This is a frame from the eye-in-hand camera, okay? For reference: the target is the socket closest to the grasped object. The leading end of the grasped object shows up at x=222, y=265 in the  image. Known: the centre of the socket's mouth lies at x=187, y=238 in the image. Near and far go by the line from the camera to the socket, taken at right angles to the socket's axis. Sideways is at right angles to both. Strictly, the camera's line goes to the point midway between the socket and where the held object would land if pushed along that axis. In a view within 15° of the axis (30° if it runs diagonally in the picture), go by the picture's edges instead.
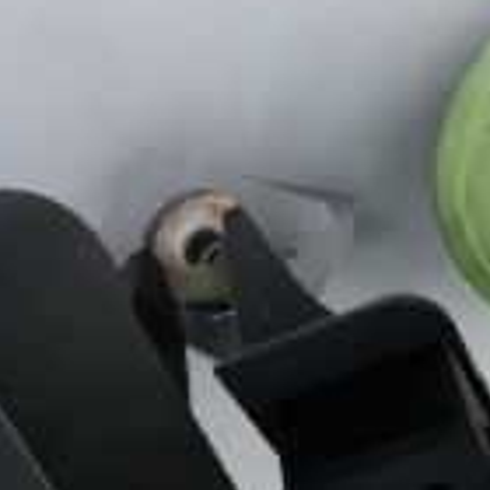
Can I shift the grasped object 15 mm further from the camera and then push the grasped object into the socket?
Not yet. Swing the grasped object's rear end 3.8 degrees toward the top of the picture and 5.7 degrees further from the camera, pivoting on its leading end. Then make that move, and push it straight in.
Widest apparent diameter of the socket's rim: 109 px
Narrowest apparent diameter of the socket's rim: 83 px
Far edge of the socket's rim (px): x=156, y=212
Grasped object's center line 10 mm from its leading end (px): x=200, y=251
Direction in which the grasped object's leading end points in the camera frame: [0.52, 0.24, 0.82]
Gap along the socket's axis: 3 mm
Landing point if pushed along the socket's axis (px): x=229, y=271
